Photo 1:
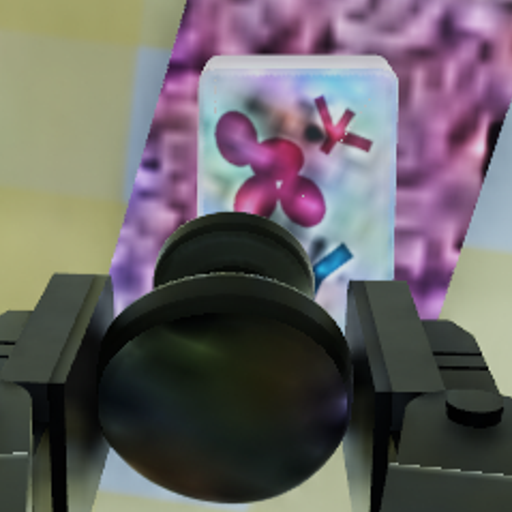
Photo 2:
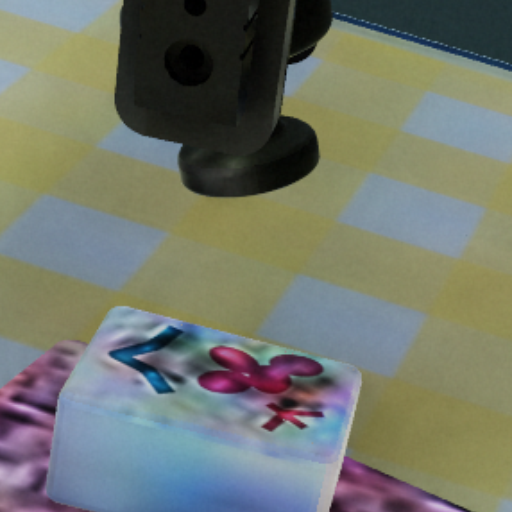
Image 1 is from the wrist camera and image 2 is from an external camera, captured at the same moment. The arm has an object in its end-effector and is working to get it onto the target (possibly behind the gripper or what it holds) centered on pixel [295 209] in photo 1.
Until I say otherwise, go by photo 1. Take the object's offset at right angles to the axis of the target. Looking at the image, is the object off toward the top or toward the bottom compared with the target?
It's off toward the bottom of the image.
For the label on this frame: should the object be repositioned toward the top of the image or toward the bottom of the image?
Top
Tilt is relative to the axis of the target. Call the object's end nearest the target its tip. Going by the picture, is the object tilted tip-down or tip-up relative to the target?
tip-up
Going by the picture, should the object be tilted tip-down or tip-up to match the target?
tip-down
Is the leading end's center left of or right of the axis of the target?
left
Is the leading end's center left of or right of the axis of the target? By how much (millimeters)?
left, 8.3 mm
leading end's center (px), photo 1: [234, 276]
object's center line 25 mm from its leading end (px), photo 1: [227, 399]
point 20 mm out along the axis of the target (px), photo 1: [297, 241]
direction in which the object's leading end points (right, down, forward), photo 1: [0.05, -0.57, 0.82]
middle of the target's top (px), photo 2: [218, 376]
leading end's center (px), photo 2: [250, 170]
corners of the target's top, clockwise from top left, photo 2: [110, 298], [365, 362], [337, 462], [58, 391]
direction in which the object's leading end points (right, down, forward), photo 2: [0.13, 0.87, 0.48]
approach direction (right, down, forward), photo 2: [-0.20, 0.83, 0.52]
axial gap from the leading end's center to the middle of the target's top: 31.2 mm
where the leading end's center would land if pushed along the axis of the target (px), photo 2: [216, 347]
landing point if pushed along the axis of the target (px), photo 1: [241, 222]
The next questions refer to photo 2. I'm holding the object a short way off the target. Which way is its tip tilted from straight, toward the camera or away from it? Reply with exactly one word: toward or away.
toward
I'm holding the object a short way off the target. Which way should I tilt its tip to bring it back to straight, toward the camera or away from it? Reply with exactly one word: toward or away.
away
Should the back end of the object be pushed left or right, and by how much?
Right, 19°
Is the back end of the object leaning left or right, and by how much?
Left, 19°
